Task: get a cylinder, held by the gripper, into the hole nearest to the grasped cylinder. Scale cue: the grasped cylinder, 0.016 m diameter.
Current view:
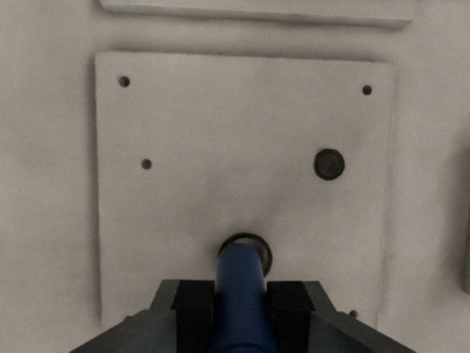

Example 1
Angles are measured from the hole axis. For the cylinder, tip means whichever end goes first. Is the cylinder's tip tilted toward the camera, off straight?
Yes.
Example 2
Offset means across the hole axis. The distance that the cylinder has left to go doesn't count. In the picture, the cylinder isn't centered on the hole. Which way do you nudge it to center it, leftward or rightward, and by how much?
Rightward, 2.6 mm
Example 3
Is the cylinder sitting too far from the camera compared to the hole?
No
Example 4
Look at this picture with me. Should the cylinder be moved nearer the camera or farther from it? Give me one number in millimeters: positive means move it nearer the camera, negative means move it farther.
-2.5 mm
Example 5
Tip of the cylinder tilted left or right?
Right
